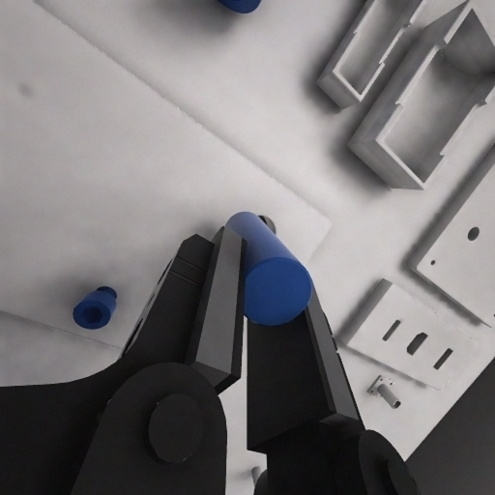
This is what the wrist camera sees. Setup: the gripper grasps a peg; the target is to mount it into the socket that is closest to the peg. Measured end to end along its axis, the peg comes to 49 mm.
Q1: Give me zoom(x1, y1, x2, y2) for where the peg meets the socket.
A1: zoom(180, 160, 360, 340)
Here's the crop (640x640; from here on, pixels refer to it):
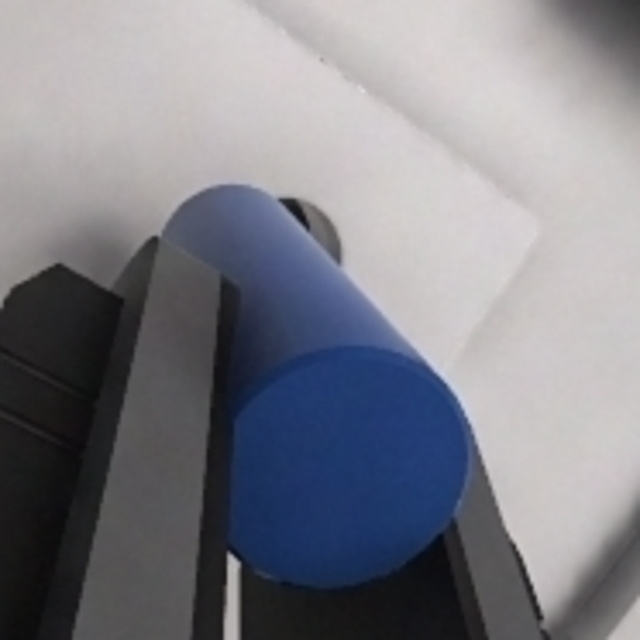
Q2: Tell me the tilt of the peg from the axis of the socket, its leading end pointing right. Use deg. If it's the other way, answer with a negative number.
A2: 5.0
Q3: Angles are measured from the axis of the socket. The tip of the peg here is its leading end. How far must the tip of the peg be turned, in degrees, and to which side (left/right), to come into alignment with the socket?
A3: 5.0 degrees, left
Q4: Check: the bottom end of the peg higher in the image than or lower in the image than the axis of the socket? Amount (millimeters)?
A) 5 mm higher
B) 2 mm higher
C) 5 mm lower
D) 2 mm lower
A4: A
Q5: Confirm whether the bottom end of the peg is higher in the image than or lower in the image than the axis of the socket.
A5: Higher
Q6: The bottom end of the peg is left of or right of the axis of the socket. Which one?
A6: Left
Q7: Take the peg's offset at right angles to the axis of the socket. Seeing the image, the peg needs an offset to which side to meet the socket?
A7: The right
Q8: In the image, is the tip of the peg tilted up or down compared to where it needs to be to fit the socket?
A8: up
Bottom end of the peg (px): (230, 254)
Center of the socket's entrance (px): (279, 262)
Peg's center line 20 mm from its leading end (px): (259, 312)
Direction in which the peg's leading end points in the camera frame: [-0.14, -0.33, 0.93]
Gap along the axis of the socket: 14 mm
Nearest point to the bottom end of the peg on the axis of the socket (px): (312, 289)
